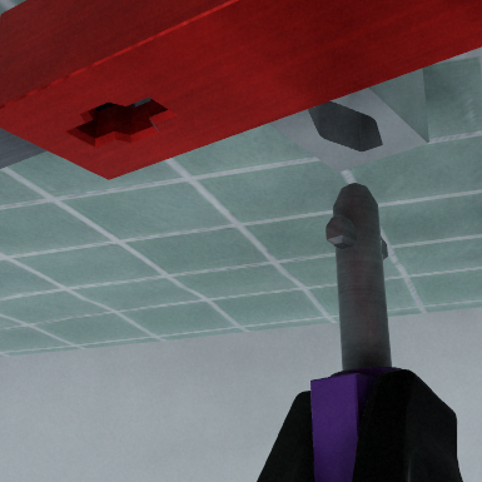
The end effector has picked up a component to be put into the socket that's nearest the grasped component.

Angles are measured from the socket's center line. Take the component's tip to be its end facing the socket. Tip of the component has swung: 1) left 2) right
1
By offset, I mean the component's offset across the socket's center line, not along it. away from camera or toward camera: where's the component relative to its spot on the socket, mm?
away from camera, 1.9 mm
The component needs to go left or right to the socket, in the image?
Left
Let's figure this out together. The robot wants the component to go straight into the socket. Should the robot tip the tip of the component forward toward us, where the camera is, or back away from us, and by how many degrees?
Back away from us, 3 degrees.
